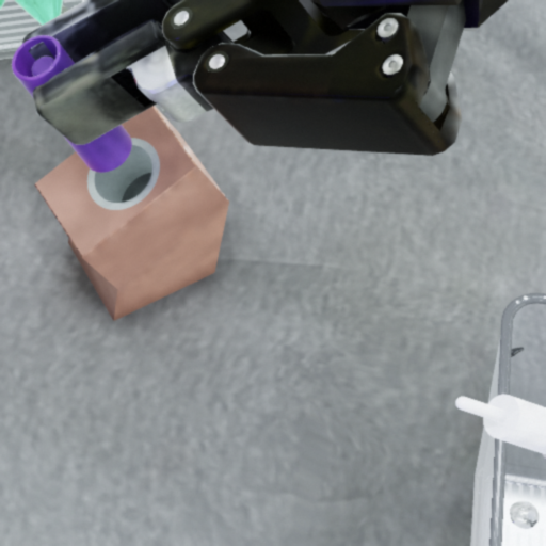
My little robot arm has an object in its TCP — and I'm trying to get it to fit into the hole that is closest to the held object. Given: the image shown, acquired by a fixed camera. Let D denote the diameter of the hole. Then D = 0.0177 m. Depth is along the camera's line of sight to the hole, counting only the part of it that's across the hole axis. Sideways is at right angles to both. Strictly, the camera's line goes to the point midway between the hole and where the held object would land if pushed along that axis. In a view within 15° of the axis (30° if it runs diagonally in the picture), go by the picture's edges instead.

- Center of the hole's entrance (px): (123, 173)
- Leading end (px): (108, 150)
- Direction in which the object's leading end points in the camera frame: [0.34, 0.47, 0.81]
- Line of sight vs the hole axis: 37°
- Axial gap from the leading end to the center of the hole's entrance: 10.5 mm
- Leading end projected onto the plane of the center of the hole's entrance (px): (124, 167)
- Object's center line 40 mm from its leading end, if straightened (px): (39, 80)

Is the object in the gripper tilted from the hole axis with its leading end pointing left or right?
Left

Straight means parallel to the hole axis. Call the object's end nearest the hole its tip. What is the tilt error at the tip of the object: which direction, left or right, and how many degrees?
Left, 4°

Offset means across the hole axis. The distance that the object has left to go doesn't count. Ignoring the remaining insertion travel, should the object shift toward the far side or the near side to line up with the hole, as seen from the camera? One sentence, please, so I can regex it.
It should shift toward the near side.

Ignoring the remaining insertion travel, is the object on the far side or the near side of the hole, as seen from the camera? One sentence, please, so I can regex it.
It is on the far side.
